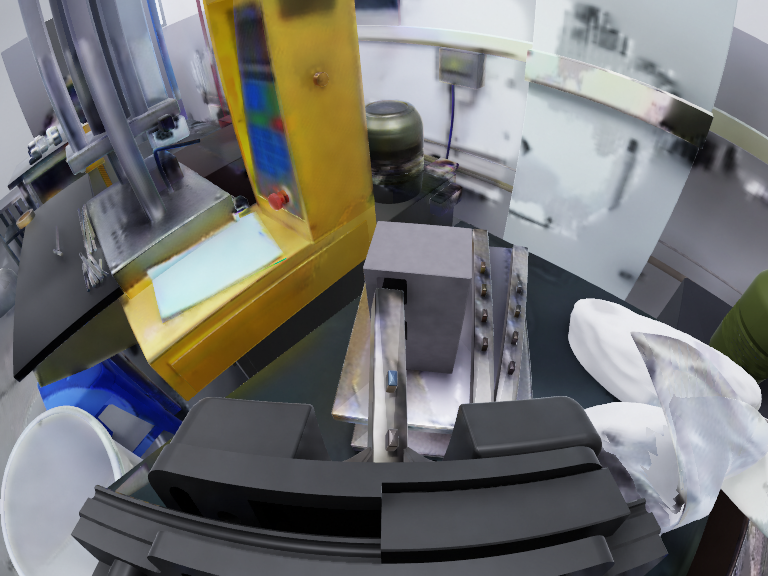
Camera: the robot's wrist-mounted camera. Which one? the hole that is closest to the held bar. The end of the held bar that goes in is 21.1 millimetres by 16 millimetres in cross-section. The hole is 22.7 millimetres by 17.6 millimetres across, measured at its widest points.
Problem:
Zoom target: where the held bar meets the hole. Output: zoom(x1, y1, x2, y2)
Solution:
zoom(300, 240, 480, 420)
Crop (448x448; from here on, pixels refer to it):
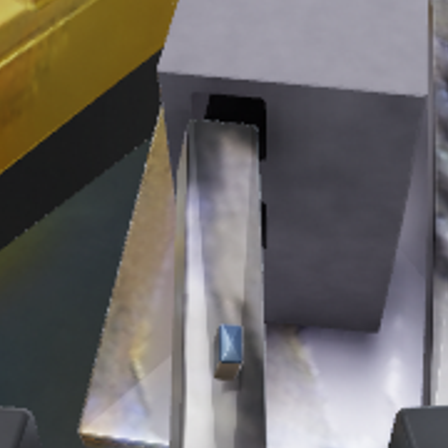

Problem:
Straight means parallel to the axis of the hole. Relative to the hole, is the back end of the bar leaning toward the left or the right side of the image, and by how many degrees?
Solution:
Toward the right side, 10 degrees

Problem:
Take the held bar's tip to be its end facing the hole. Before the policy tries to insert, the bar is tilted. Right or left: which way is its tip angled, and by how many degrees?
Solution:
Left, 10 degrees

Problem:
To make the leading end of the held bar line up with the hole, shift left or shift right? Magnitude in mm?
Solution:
right, 2.0 mm

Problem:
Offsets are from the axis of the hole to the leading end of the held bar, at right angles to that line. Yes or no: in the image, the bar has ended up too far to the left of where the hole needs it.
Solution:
Yes

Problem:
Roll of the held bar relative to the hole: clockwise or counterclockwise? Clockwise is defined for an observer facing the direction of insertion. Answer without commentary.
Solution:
clockwise
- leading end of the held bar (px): (216, 147)
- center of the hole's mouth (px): (229, 127)
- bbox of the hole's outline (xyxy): [189, 91, 266, 161]
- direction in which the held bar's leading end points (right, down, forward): [0.00, -0.76, 0.64]
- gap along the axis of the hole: 6.4 mm
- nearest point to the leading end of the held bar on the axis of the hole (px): (225, 148)
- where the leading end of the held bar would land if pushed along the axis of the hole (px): (220, 127)
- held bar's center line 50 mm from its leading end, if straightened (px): (173, 335)
